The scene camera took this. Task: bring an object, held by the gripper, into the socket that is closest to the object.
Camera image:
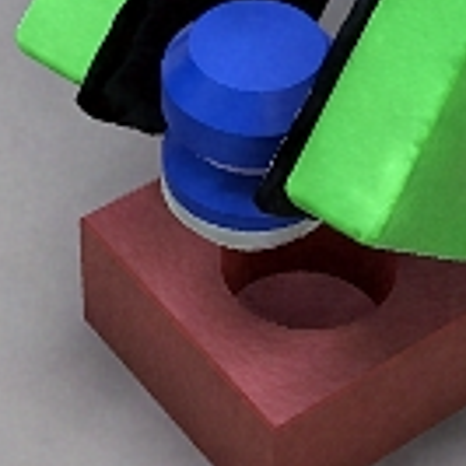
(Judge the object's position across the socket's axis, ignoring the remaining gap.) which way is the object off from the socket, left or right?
left
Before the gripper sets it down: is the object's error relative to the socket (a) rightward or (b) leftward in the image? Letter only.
b
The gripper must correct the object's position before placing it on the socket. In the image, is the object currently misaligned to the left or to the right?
To the left
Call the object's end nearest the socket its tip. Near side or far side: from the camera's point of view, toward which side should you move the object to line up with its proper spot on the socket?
Far side
